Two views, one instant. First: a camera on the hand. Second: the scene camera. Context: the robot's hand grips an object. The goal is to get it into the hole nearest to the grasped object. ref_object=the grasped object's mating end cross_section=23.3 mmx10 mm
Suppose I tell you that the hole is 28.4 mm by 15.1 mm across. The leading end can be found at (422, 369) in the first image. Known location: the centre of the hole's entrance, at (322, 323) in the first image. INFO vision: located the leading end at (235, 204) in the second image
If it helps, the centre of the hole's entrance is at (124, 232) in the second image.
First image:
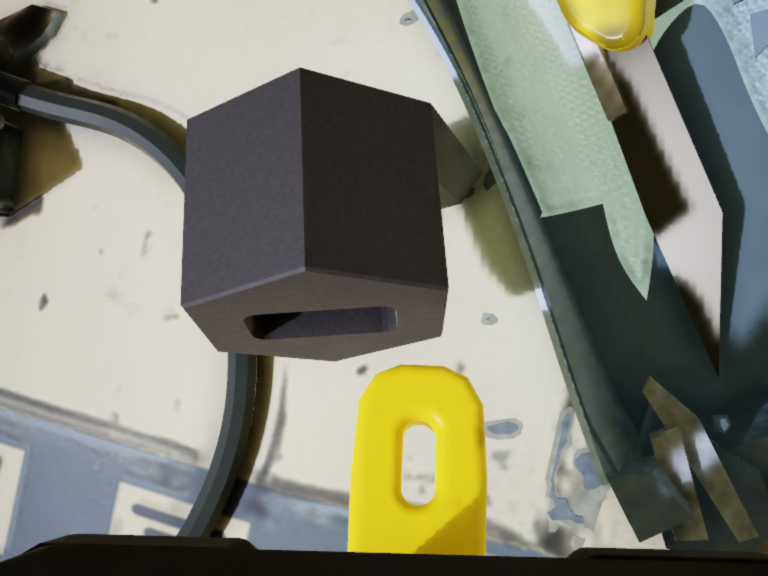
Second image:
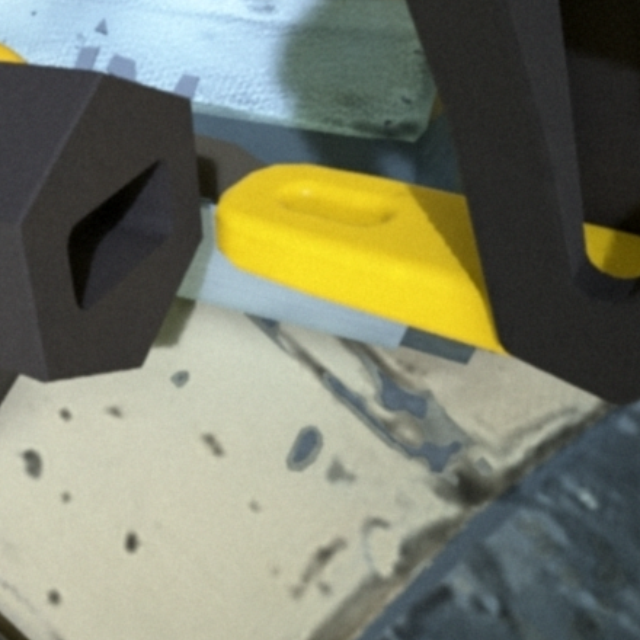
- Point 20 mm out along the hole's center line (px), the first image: (326, 428)
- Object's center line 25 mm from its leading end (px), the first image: (417, 506)
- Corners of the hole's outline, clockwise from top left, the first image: (239, 315), (396, 305), (397, 331), (255, 340)
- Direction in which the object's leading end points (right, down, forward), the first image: [0.05, -0.93, 0.36]
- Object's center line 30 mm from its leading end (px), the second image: (416, 253)
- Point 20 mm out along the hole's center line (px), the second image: (240, 259)
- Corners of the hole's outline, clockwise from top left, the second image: (64, 232), (167, 152), (175, 232), (78, 318)
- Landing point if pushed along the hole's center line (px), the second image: (185, 195)
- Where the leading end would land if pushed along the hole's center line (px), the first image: (418, 321)
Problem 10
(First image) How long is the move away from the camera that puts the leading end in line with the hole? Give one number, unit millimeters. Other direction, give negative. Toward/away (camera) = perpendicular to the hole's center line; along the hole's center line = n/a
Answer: -2
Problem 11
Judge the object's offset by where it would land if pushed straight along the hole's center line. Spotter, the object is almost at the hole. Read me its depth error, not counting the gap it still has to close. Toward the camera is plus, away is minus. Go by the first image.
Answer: -2 mm
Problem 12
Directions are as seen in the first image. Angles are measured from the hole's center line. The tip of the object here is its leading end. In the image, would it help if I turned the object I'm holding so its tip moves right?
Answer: No
